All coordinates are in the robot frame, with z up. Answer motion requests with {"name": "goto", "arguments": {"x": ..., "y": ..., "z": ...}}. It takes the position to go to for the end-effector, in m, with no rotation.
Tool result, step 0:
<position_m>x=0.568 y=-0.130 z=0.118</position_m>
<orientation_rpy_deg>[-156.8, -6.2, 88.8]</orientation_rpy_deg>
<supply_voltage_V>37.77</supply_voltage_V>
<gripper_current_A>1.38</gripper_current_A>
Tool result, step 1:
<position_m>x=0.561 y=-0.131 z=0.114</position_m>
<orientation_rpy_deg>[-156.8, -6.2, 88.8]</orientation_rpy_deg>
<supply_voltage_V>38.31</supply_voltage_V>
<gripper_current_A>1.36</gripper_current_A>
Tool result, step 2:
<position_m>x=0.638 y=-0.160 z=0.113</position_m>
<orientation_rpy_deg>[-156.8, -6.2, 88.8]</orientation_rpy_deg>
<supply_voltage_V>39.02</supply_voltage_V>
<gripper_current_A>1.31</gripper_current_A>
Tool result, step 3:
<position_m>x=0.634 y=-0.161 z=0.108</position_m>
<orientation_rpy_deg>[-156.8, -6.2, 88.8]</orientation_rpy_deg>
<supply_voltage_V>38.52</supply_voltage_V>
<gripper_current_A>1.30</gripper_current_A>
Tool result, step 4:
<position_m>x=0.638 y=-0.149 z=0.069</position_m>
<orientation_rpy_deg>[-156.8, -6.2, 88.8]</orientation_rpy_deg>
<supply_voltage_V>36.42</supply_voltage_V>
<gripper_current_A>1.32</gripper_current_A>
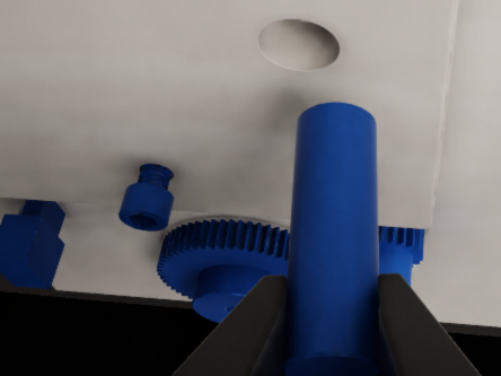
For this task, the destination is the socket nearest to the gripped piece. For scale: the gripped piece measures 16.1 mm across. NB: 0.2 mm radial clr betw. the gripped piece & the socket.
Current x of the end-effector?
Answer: 0.638

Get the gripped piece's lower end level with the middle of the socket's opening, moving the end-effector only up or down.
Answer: {"name": "goto", "arguments": {"x": 0.638, "y": -0.149, "z": 0.054}}

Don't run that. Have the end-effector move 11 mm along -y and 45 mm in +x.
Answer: {"name": "goto", "arguments": {"x": 0.683, "y": -0.160, "z": 0.069}}

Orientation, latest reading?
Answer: [-156.8, -6.2, 88.8]
